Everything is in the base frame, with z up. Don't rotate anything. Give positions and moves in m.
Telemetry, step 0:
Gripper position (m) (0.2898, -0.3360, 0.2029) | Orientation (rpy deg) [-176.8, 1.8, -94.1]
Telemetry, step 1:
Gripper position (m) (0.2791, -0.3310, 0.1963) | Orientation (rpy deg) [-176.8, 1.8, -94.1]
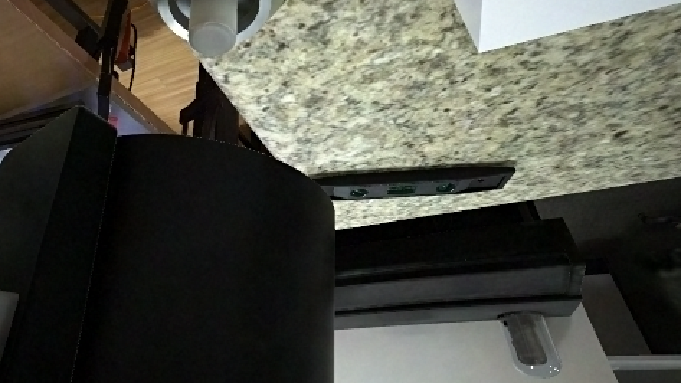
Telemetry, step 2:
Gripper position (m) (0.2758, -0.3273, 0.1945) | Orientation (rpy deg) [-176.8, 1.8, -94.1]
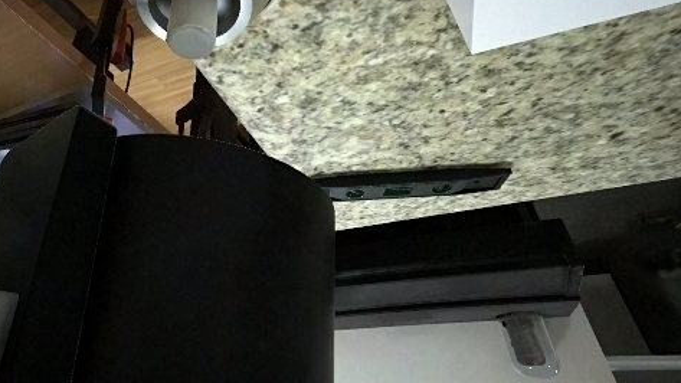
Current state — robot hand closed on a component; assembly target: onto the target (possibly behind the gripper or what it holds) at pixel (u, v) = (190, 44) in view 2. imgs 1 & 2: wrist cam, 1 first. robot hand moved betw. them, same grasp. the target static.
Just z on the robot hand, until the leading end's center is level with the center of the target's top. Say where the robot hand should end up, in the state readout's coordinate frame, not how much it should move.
(0.2758, -0.3273, 0.1564)
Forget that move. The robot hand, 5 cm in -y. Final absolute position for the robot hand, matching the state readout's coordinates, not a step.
(0.2758, -0.3773, 0.1945)
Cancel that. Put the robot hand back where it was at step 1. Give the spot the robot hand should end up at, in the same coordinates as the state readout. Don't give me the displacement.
(0.2791, -0.3310, 0.1963)
